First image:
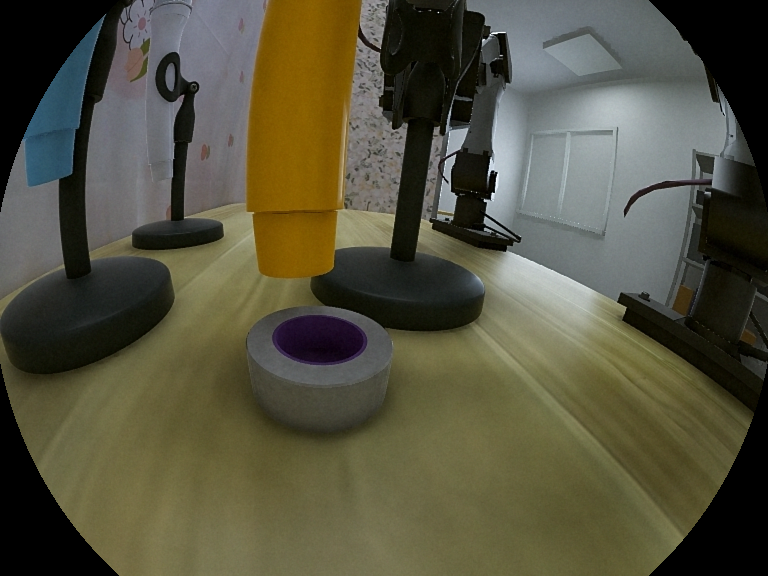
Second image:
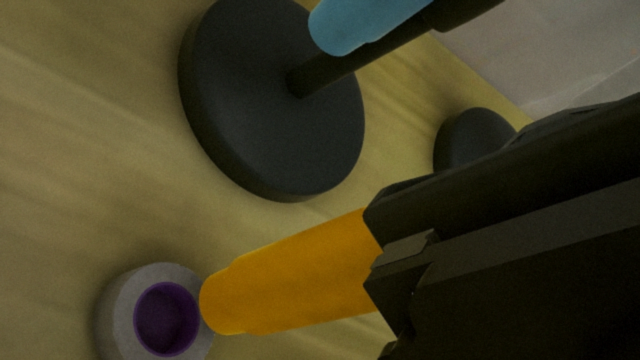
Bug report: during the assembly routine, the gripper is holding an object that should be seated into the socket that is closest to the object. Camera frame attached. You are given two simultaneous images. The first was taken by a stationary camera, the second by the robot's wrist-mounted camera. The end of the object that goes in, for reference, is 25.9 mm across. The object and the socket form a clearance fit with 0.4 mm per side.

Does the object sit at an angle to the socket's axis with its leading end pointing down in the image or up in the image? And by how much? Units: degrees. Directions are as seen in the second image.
down, 3 degrees

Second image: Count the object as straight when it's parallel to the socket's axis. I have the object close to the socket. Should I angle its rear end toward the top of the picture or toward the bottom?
Bottom
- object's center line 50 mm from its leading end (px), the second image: (315, 275)
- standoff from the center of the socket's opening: 16.7 mm
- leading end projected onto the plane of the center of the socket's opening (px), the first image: (295, 315)
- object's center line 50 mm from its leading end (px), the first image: (299, 112)

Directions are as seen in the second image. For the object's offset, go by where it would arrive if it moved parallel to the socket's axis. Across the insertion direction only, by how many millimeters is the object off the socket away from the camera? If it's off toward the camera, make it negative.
+15.4 mm

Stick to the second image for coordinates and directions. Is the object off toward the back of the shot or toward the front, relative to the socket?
Toward the back
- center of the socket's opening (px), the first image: (319, 336)
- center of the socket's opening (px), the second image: (167, 318)

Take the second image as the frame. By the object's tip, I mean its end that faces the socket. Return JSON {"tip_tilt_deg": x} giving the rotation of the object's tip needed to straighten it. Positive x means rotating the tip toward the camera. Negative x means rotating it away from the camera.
{"tip_tilt_deg": -5}
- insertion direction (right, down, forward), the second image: [-0.66, 0.26, 0.70]
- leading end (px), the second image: (223, 303)
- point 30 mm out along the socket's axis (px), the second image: (209, 309)
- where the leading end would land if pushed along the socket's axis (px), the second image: (200, 308)
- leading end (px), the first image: (296, 268)
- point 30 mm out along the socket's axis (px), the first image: (325, 236)

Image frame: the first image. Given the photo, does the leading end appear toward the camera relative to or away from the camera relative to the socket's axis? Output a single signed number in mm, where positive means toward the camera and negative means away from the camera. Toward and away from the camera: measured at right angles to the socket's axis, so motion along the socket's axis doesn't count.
-13.2

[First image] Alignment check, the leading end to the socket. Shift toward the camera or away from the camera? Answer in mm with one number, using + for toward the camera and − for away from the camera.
+13.2
